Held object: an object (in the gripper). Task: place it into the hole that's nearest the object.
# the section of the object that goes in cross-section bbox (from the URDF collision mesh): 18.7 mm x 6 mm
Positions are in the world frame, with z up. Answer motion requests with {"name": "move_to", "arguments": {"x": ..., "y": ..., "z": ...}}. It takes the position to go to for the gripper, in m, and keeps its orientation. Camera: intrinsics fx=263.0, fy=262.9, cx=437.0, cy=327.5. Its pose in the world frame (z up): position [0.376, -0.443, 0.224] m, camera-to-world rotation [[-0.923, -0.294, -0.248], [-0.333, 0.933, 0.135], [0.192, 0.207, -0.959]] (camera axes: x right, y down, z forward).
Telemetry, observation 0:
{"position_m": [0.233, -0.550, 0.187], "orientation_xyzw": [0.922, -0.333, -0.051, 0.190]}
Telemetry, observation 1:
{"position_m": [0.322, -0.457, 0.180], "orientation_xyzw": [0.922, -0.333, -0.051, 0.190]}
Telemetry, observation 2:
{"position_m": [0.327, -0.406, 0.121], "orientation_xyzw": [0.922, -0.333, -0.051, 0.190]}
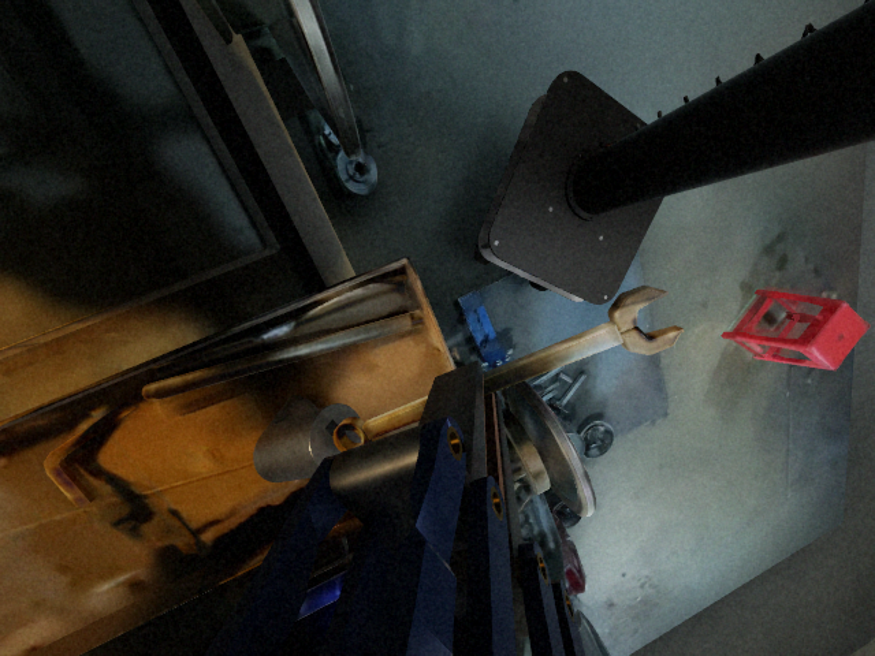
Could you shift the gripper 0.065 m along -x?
{"name": "move_to", "arguments": {"x": 0.262, "y": -0.406, "z": 0.121}}
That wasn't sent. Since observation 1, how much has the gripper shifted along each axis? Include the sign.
[0.005, 0.051, -0.059]
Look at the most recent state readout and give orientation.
[0.922, -0.333, -0.051, 0.190]
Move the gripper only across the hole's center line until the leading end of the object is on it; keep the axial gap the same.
{"name": "move_to", "arguments": {"x": 0.324, "y": -0.408, "z": 0.115}}
